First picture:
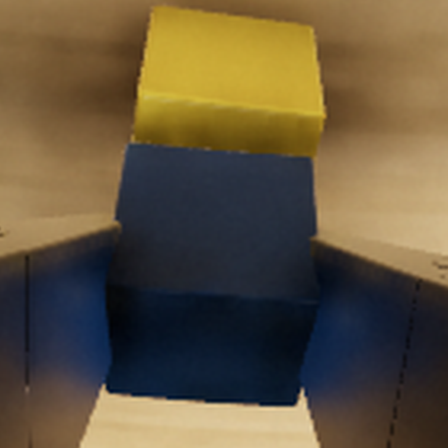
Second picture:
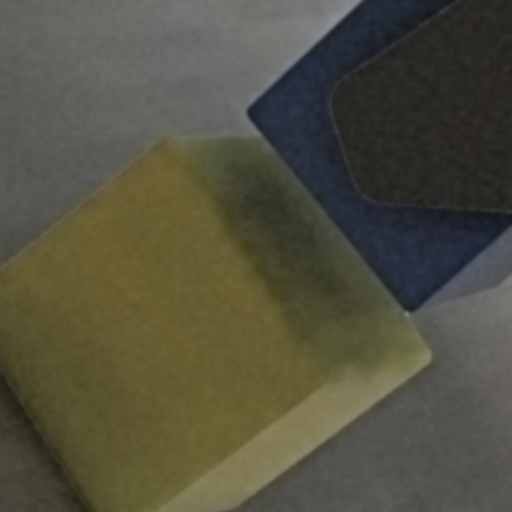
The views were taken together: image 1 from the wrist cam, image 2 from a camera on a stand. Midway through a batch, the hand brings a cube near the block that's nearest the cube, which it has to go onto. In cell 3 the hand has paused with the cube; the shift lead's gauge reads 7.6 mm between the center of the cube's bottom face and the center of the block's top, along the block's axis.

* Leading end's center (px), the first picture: [213, 209]
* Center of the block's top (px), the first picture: [219, 178]
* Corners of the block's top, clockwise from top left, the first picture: [136, 92], [327, 115], [294, 252], [121, 232]
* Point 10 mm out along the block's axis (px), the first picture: [218, 222]
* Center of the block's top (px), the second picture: [306, 248]
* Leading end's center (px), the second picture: [371, 204]
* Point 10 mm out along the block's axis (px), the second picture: [386, 186]
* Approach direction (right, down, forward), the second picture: [-0.74, 0.58, 0.32]
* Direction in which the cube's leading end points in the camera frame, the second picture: [-0.70, 0.65, 0.30]
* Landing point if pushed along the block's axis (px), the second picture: [311, 250]
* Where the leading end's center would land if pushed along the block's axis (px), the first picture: [214, 176]
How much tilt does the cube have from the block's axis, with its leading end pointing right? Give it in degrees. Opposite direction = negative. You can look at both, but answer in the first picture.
1
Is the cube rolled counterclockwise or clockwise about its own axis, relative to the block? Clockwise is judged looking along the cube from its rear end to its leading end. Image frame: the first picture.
Counterclockwise
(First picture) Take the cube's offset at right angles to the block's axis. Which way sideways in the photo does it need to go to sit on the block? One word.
right
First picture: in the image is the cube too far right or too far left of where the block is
too far left
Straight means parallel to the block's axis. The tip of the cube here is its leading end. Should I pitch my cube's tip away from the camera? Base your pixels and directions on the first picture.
Yes.
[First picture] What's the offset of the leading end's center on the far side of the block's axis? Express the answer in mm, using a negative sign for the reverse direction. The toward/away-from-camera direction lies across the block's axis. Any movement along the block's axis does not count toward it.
0
